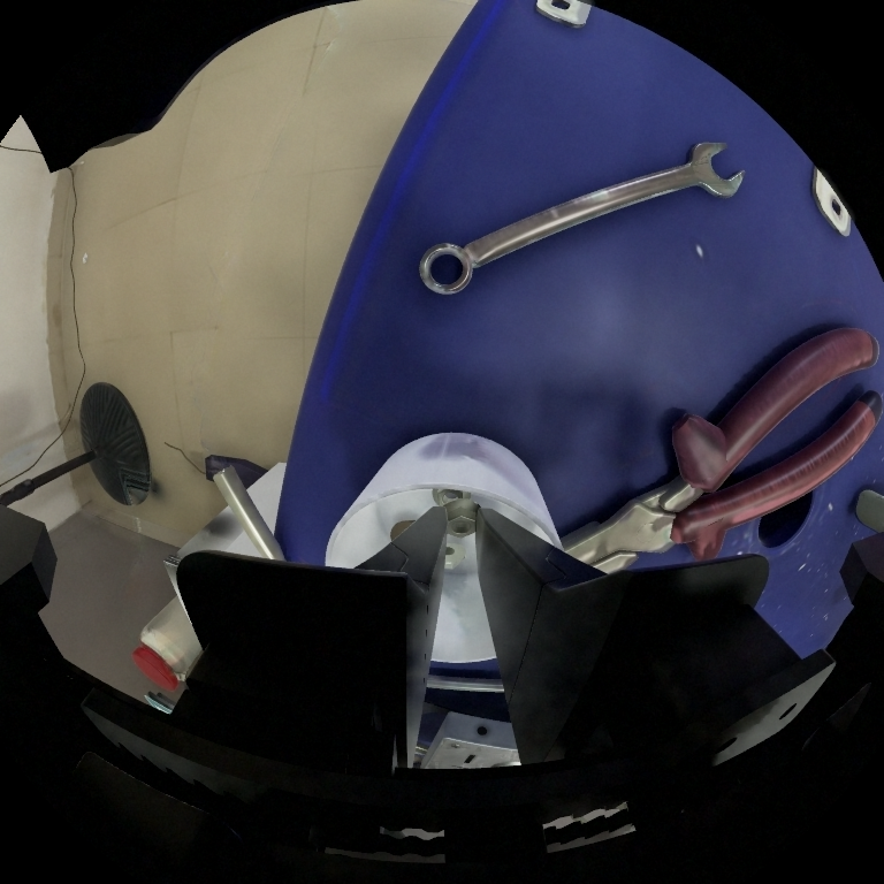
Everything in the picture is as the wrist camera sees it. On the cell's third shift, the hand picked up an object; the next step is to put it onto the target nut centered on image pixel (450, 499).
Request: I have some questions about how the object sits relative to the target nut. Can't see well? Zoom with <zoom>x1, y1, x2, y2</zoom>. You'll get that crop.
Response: <zoom>400, 440, 520, 560</zoom>
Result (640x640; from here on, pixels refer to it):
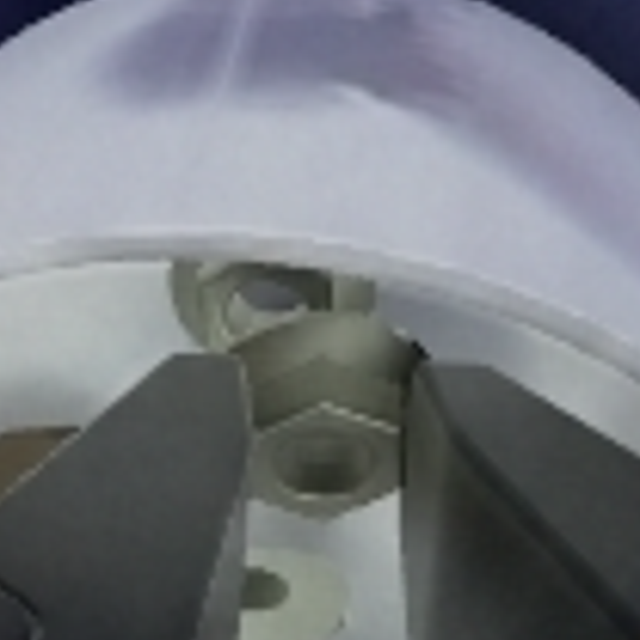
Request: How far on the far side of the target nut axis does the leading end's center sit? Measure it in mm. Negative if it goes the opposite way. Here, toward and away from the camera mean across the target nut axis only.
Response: -4
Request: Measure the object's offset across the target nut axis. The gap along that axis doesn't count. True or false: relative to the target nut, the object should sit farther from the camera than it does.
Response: True
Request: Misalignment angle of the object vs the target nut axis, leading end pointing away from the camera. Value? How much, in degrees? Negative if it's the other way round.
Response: -12
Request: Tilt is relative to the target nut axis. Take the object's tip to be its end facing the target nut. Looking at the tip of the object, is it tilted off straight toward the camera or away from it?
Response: Toward
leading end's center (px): (320, 398)
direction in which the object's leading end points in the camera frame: [0.00, -0.55, 0.84]
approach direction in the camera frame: [0.10, -0.34, 0.93]
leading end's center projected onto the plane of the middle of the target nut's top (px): (333, 278)
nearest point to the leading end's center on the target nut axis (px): (246, 440)
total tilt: 14°
